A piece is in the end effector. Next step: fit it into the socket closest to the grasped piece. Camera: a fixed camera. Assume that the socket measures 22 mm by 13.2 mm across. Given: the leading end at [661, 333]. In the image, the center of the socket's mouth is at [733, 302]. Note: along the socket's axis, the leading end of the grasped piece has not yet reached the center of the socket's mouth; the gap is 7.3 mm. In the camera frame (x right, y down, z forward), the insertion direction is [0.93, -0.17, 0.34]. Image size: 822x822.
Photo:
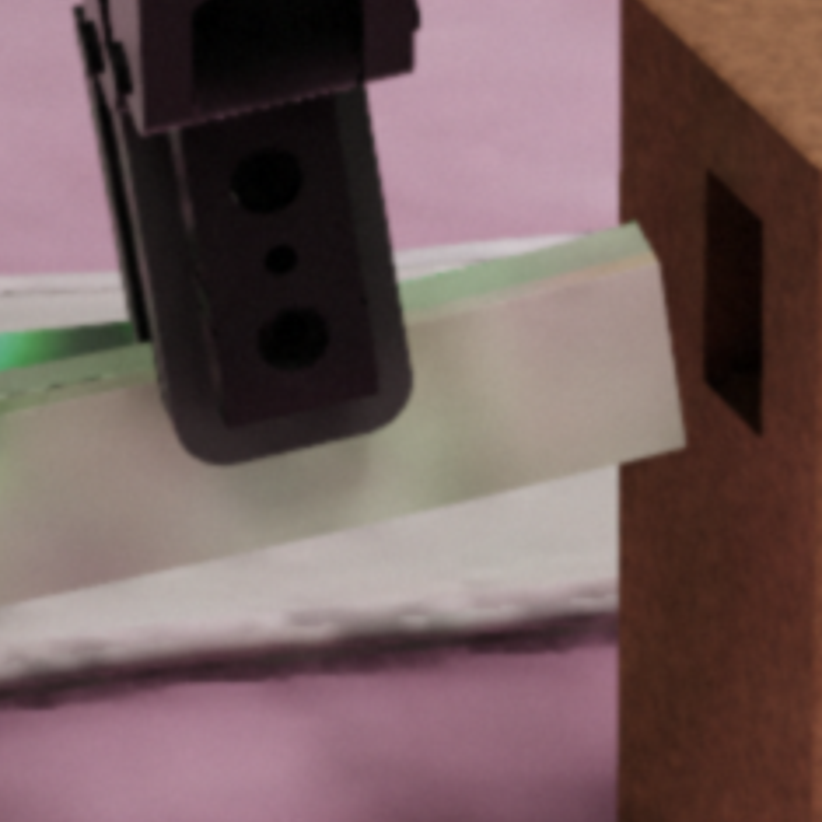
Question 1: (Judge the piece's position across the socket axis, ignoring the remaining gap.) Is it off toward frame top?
No
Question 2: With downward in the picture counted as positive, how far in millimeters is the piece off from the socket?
+1.7 mm
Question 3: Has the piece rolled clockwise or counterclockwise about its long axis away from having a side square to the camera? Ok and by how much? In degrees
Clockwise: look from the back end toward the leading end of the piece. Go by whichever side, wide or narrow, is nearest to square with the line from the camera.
Clockwise, 27 degrees
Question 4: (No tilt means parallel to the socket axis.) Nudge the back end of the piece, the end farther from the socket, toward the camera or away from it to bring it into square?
Toward the camera
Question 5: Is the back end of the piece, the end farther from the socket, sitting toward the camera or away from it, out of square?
Away from it
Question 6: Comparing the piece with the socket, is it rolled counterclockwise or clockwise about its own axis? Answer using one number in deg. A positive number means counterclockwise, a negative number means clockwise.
1
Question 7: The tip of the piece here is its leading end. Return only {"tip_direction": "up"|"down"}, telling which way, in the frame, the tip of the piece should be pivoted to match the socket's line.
{"tip_direction": "down"}
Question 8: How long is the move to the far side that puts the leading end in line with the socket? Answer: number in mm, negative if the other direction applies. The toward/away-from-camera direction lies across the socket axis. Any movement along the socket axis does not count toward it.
-0.6
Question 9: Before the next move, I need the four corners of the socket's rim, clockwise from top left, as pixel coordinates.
[705, 165], [763, 221], [761, 439], [703, 380]
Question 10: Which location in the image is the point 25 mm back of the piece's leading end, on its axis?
[396, 392]
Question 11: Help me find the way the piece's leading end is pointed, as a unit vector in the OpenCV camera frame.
[0.97, -0.21, 0.11]
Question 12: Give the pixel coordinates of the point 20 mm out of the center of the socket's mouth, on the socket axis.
[532, 338]
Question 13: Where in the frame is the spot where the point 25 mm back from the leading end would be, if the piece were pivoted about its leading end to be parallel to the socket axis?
[408, 380]
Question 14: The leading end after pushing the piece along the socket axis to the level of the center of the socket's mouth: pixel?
[734, 320]
